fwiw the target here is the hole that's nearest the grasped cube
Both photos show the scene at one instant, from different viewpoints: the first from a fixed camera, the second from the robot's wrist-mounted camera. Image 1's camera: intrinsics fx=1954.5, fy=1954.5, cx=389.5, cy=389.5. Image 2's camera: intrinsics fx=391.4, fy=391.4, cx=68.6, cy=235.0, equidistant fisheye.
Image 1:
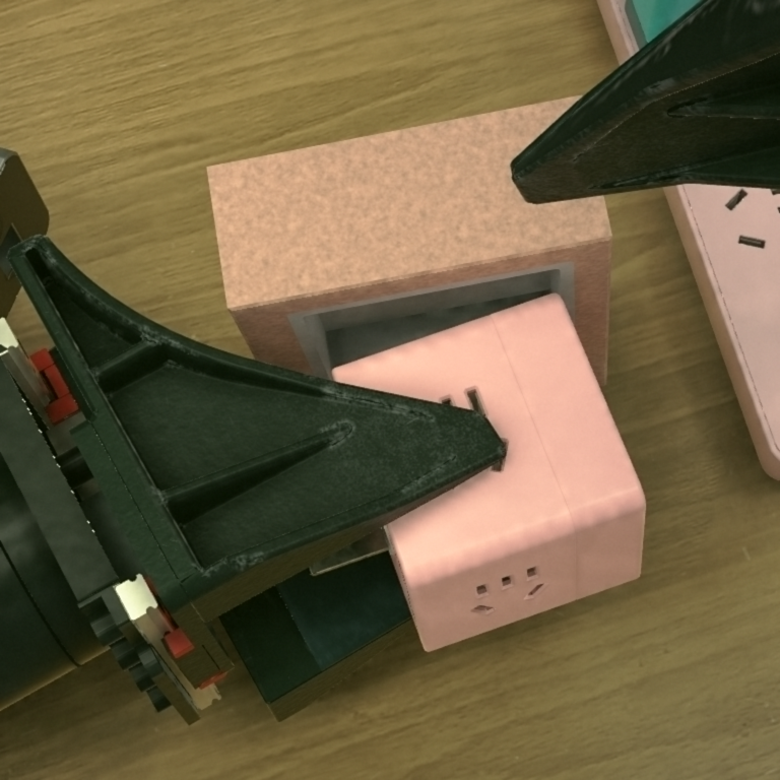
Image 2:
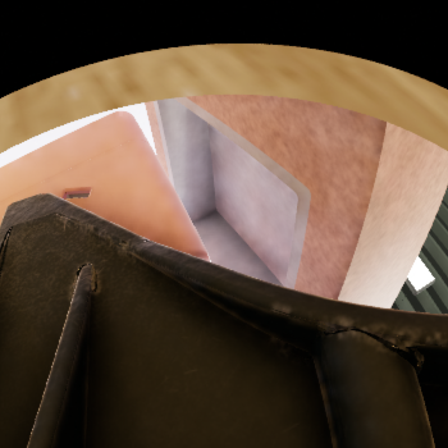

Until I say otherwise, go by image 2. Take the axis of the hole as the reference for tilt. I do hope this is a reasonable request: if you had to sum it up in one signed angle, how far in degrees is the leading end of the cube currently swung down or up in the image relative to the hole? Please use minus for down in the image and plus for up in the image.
-3°
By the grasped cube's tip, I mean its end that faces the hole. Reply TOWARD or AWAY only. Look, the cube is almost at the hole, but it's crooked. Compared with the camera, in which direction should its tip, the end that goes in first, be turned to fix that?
AWAY
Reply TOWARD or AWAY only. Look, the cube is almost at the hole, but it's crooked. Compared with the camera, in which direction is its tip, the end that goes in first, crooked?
TOWARD
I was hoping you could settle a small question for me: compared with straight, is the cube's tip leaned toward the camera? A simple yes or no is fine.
Yes
